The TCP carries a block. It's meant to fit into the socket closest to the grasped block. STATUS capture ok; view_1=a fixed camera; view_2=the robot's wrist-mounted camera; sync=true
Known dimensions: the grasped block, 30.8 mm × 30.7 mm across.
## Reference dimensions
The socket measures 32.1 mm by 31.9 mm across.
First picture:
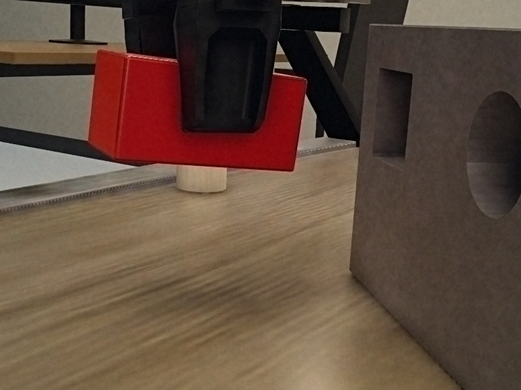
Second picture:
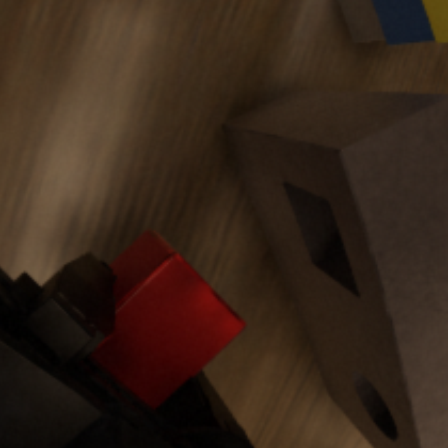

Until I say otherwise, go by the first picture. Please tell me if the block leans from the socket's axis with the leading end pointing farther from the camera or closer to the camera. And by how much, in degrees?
17° farther
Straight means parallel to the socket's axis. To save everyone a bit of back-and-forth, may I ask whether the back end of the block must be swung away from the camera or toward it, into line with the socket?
Away
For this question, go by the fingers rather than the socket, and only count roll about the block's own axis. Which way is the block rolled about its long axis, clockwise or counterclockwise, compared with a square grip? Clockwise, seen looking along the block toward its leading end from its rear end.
Clockwise
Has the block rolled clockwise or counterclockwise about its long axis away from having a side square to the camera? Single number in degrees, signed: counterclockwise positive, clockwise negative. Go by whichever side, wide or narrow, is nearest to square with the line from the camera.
-5
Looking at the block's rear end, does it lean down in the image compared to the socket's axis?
No
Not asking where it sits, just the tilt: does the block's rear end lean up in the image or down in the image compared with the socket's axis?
Up
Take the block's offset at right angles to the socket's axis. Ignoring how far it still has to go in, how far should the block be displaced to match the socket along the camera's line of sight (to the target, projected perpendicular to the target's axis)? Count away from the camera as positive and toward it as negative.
-7 mm
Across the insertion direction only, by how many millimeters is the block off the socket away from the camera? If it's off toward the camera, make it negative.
+7 mm
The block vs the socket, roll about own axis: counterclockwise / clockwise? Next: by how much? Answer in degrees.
0°
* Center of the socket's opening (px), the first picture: (391, 117)
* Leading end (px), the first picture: (280, 119)
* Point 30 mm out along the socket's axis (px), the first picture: (305, 114)
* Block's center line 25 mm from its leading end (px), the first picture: (213, 113)
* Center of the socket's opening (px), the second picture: (319, 236)
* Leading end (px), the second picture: (197, 273)
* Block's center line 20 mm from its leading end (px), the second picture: (146, 321)
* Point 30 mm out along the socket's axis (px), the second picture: (230, 283)
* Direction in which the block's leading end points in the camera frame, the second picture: [0.72, -0.68, 0.13]
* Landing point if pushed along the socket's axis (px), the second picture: (309, 215)
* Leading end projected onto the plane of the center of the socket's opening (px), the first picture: (383, 123)
